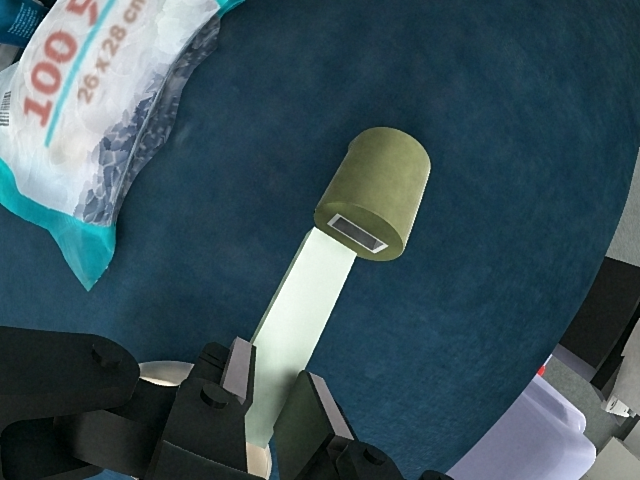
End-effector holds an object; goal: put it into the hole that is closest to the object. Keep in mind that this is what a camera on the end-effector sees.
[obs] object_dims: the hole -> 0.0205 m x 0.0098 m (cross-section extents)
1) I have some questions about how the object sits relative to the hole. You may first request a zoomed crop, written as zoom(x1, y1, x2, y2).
zoom(90, 170, 400, 480)
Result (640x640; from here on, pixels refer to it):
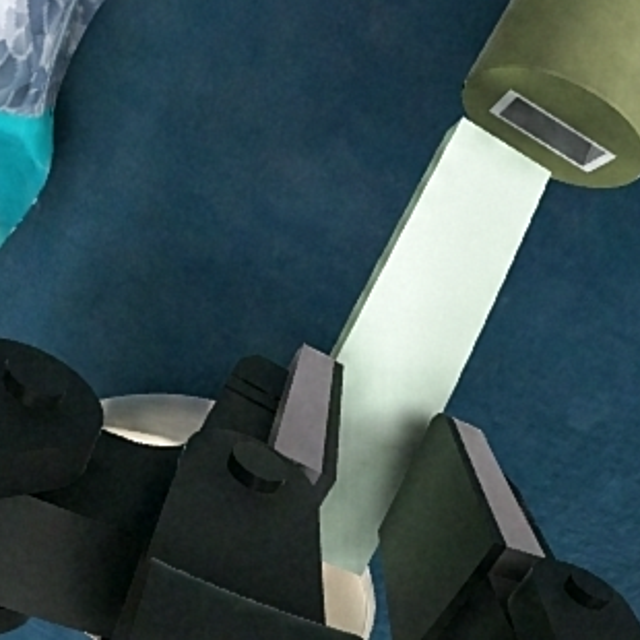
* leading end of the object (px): (498, 151)
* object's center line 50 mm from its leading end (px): (372, 408)
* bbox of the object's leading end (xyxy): [447, 117, 551, 182]
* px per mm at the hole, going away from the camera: 2.5
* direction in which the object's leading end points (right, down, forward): [0.41, -0.81, 0.42]
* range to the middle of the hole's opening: 12.1 cm
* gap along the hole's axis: 10 mm
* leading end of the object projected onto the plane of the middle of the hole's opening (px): (521, 106)
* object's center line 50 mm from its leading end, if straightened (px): (368, 406)
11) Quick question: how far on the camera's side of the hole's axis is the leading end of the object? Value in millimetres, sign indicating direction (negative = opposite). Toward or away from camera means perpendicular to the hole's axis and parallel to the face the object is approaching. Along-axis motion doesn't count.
4
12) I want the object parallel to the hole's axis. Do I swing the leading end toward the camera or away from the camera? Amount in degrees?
0°
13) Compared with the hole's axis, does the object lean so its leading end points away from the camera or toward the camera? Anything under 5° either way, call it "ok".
ok
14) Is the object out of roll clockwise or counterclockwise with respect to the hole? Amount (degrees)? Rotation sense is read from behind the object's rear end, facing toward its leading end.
clockwise, 3°
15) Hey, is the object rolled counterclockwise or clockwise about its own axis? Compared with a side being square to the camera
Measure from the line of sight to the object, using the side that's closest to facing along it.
clockwise
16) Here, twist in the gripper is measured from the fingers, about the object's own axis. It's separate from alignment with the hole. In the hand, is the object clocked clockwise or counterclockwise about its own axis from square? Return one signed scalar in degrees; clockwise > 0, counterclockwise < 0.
1
